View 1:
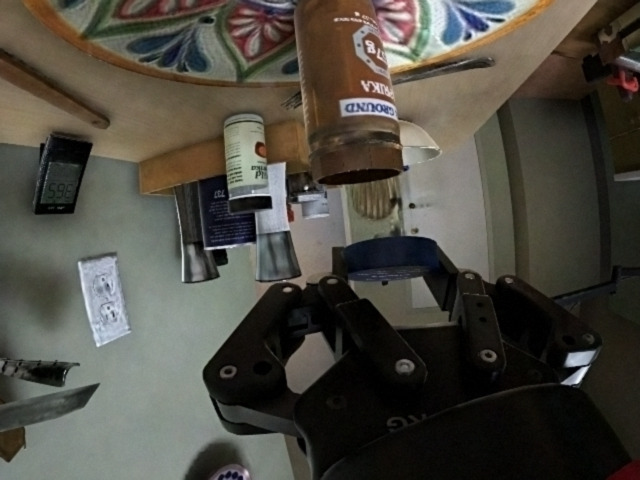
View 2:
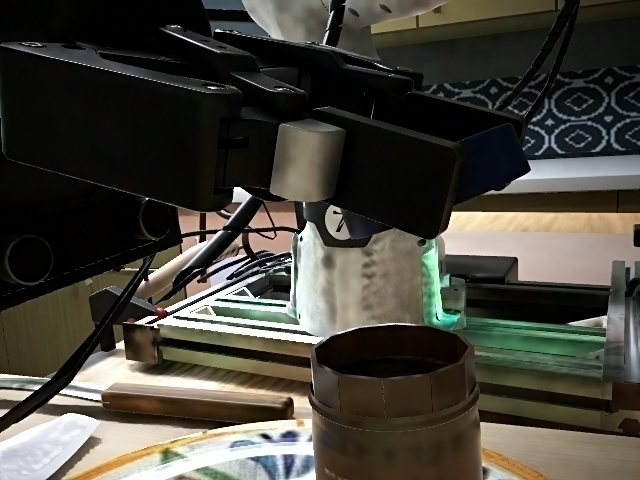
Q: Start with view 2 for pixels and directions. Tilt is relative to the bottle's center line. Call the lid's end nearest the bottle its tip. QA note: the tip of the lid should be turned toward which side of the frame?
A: Left
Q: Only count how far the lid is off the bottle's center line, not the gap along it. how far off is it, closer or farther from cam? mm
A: farther, 8 mm
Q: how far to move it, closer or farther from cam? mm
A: closer, 8 mm
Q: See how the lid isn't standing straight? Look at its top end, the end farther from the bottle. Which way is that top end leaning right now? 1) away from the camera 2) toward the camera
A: 1
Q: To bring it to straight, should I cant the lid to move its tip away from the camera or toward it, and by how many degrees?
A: Tip away from the camera, 4°
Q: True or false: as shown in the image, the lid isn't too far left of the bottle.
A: True
